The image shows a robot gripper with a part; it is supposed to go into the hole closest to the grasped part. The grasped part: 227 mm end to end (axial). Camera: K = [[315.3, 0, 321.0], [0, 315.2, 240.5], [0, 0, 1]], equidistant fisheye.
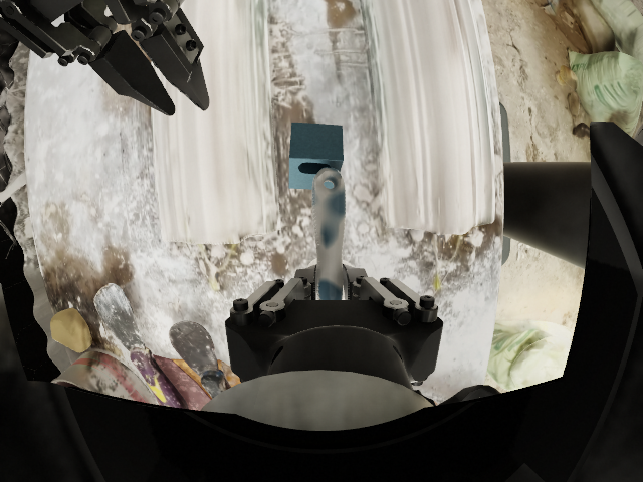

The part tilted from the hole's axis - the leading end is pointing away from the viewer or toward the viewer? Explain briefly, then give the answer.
Leading end at [328, 168]
50 mm back along its center line: [330, 229]
If it were straight, that would be at [328, 227]
The difference has a component of 3.4 px away from the viewer
At about 0.5 px/mm, that's 3.4 / 0.5 = 6.8 mm
Its back end leans asin(6.8 / 50) = 8° that way, so its leading end points toward the viewer
So: Toward
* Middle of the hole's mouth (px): [314, 168]
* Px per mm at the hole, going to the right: 1.3
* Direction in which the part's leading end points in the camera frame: [-0.02, -0.98, 0.20]
